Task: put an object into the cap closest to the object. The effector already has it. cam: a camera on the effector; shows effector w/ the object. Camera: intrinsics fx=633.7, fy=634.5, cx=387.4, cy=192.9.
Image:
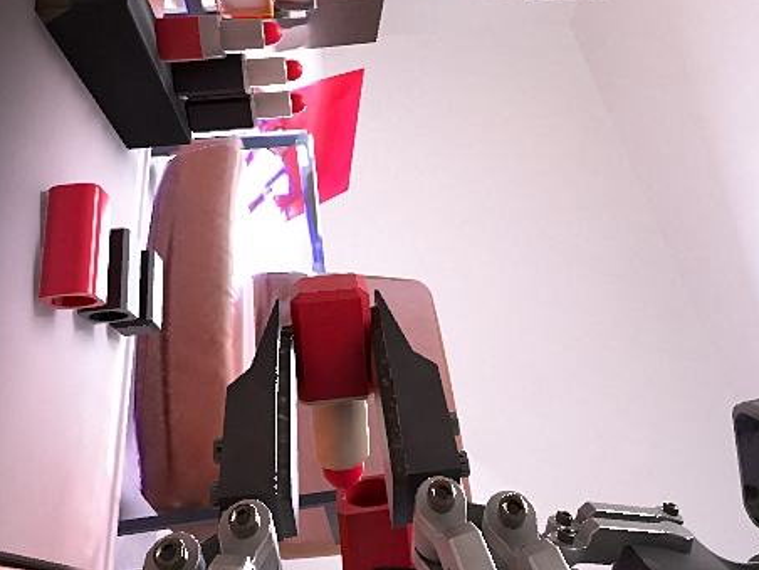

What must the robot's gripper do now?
Swing the object's back end 7.3° farther from the camera, pivoting on its leading end. Move the object 7.7 mm right. Then guide it straight in.
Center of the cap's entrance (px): [372, 492]
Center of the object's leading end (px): [344, 483]
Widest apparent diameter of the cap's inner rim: 58 px
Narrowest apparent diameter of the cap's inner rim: 28 px
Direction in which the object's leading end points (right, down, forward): [0.06, 0.99, 0.15]
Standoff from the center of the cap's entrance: 3.3 mm
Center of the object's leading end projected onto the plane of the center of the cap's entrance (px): [345, 495]
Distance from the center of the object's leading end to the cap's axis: 7.7 mm
